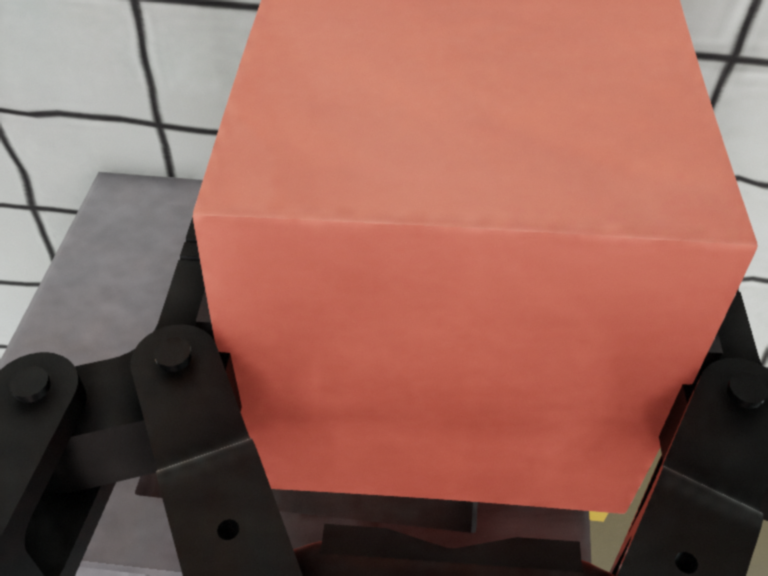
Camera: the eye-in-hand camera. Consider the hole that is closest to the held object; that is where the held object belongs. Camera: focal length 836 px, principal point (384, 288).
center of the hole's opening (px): (330, 370)
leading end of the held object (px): (441, 350)
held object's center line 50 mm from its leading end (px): (458, 164)
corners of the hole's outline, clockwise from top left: (220, 247), (489, 269), (475, 533), (134, 495)
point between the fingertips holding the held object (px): (454, 220)
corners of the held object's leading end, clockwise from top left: (303, 226), (592, 242), (627, 516), (249, 489)
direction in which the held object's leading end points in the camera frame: [0.00, 0.67, 0.74]
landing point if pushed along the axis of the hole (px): (438, 404)
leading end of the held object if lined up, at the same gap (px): (325, 316)

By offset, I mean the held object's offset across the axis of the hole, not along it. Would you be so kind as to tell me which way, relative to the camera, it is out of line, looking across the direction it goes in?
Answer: Toward the camera

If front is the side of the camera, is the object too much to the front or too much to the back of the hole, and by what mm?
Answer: Too much to the front, 9.9 mm.

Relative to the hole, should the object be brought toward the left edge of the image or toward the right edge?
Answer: It should be brought toward the left edge.

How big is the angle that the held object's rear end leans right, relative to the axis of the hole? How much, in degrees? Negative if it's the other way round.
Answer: +1

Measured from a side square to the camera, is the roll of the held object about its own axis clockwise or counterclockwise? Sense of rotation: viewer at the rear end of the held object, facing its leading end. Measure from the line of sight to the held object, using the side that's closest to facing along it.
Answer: counterclockwise

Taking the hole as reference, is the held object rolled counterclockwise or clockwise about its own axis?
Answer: counterclockwise

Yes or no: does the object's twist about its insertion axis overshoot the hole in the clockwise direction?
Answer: No

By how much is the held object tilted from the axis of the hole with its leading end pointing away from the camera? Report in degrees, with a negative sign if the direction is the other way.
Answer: -1
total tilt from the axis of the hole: 1 degree
